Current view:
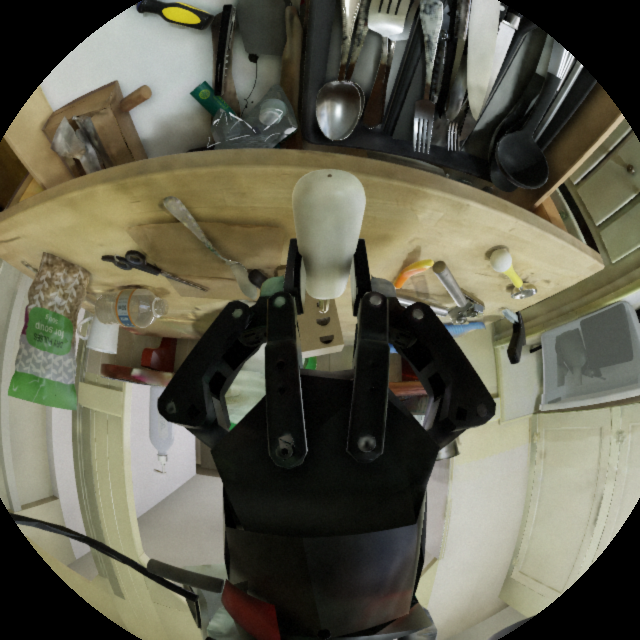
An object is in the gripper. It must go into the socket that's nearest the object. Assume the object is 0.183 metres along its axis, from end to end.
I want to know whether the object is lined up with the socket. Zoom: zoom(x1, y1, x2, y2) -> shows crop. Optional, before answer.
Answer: zoom(270, 250, 370, 350)
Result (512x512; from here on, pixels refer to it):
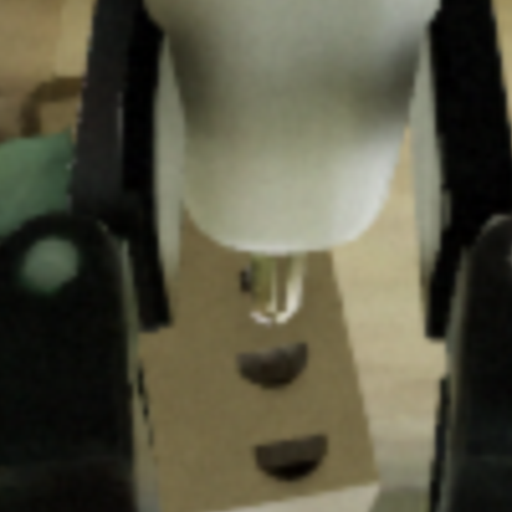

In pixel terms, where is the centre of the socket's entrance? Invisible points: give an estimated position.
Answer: (274, 367)

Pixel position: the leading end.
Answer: (277, 322)

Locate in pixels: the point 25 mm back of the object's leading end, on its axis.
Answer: (279, 284)

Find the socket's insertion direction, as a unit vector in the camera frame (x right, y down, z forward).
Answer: [0.01, 0.29, 0.96]

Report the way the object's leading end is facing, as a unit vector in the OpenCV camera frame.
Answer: [0.00, 0.24, 0.97]

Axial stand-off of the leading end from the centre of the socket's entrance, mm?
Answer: Can't tell exactly at this size: probably 3 to 31 mm. A closer look would help.

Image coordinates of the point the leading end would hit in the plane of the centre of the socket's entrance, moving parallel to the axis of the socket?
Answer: (276, 351)

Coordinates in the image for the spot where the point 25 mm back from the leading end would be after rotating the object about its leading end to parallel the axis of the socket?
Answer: (277, 278)

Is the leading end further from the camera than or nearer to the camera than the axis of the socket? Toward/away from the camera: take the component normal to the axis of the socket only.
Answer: further

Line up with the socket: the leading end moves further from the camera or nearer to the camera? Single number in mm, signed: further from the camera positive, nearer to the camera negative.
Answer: -3

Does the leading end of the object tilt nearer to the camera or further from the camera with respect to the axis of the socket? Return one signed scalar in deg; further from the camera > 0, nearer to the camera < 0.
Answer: 3

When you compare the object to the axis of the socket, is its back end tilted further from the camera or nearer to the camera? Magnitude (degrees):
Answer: nearer, 3°
